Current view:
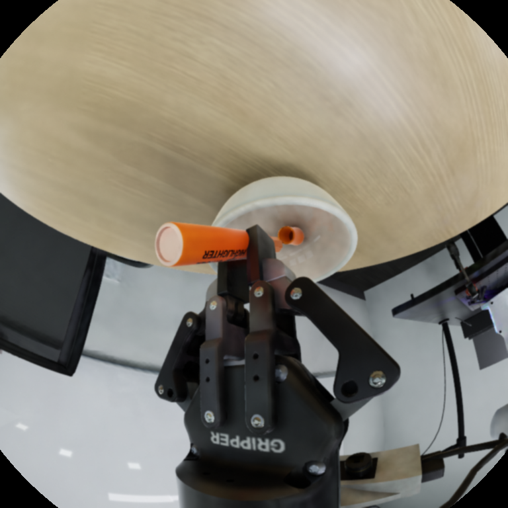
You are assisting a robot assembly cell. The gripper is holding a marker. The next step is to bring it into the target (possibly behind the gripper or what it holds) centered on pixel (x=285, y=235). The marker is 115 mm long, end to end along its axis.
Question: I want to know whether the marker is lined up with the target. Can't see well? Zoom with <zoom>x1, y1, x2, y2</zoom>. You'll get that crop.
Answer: <zoom>240, 200, 340, 300</zoom>
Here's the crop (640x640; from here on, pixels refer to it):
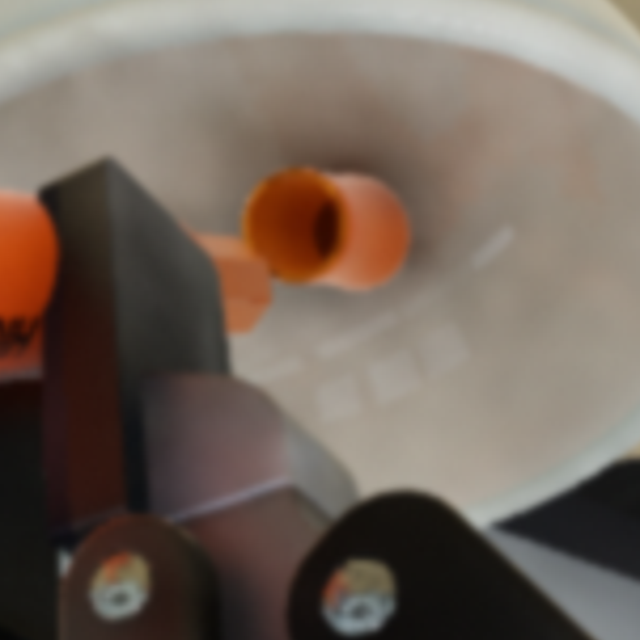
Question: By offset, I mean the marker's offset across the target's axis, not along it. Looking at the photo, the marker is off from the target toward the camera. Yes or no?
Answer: Yes
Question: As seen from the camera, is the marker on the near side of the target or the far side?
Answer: near
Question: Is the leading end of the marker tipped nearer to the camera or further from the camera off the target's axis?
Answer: Further
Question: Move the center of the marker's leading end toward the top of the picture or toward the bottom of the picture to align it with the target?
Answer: Up
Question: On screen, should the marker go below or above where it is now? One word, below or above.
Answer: above
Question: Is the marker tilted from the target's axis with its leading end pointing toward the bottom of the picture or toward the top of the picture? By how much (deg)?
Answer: 0°
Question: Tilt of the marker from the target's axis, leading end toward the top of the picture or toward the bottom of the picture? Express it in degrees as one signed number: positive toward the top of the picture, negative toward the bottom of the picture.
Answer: 0
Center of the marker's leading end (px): [225, 287]
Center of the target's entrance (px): [293, 225]
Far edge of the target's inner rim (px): [248, 223]
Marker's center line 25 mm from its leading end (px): [146, 287]
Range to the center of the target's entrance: 21.3 cm
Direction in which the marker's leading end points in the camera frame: [0.45, -0.03, 0.89]
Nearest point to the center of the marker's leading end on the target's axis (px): [210, 216]
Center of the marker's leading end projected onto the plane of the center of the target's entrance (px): [306, 288]
